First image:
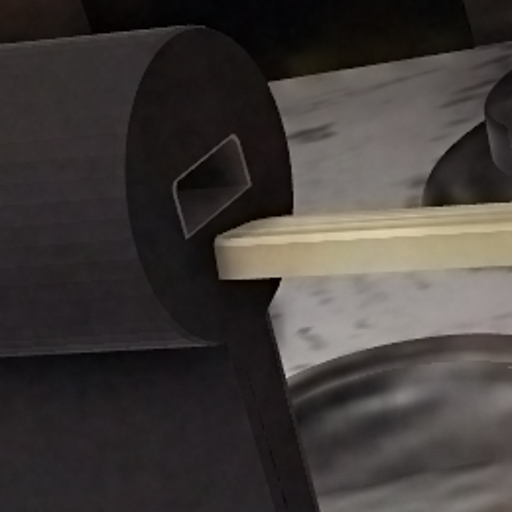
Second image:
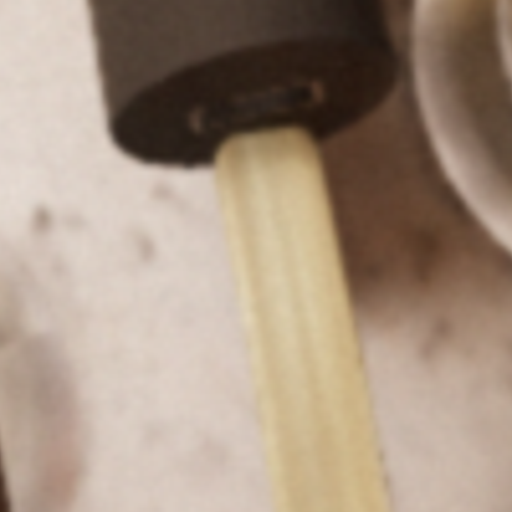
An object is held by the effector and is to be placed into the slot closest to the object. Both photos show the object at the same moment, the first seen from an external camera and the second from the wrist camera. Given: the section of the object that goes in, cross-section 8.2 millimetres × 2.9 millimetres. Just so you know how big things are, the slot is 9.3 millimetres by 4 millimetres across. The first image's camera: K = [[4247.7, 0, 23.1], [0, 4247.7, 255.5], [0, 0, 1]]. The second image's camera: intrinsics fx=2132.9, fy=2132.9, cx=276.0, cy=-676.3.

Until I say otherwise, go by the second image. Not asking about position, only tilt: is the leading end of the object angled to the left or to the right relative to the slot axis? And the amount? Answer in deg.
right, 1°
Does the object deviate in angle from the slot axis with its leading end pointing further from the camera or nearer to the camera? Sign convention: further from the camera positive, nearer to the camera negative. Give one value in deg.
0
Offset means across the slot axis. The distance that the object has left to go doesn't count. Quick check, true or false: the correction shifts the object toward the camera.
True
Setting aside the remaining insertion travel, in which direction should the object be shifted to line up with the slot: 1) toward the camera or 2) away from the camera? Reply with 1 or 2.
1
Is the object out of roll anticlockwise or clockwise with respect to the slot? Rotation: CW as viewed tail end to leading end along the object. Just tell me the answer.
clockwise
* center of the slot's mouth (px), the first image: (211, 184)
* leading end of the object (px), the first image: (237, 248)
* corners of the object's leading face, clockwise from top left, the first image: (205, 240), (262, 216), (269, 255), (212, 280)
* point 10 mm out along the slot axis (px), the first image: (332, 175)
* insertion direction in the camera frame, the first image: [-0.82, 0.06, 0.57]
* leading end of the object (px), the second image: (262, 138)
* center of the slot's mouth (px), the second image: (256, 105)
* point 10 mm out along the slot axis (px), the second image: (283, 236)
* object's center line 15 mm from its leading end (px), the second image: (301, 336)
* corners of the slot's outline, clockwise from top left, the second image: (195, 110), (313, 81), (316, 101), (200, 129)
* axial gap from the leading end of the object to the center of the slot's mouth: 0.7 mm
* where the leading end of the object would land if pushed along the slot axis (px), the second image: (260, 129)
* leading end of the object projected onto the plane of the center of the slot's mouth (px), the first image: (229, 248)
